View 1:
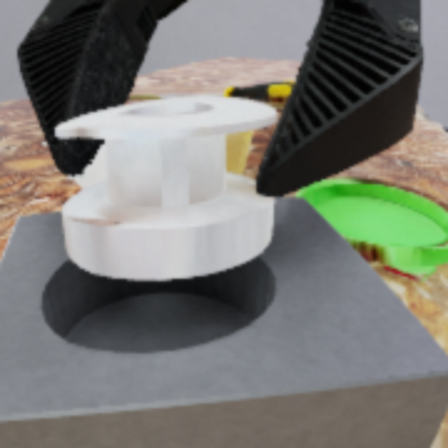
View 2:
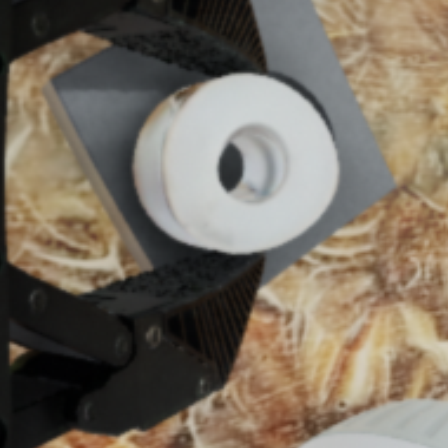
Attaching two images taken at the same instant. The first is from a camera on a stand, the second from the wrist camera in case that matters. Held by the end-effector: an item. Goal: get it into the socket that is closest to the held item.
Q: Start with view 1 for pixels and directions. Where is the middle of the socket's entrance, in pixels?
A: (154, 280)
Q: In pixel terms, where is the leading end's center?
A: (165, 229)
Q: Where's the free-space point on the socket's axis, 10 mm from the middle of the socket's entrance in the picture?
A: (152, 239)
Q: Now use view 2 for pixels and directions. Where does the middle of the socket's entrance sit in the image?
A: (265, 150)
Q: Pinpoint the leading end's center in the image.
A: (216, 167)
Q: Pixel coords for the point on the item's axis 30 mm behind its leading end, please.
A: (253, 168)
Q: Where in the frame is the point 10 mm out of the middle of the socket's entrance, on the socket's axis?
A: (277, 149)
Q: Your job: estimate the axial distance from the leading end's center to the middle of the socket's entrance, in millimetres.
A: 4.0 mm
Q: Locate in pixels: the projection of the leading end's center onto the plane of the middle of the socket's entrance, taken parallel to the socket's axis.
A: (212, 167)
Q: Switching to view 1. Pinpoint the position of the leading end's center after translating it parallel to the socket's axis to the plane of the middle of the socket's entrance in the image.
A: (165, 244)
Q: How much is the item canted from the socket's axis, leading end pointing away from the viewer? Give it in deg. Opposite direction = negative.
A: 0.0
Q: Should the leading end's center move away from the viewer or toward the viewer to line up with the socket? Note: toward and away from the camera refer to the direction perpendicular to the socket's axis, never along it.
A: Toward
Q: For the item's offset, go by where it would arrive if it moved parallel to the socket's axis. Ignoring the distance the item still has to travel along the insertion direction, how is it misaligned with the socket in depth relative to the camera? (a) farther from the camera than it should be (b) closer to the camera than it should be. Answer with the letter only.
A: a
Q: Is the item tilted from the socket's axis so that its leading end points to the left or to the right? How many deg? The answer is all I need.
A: Left, 0.3°
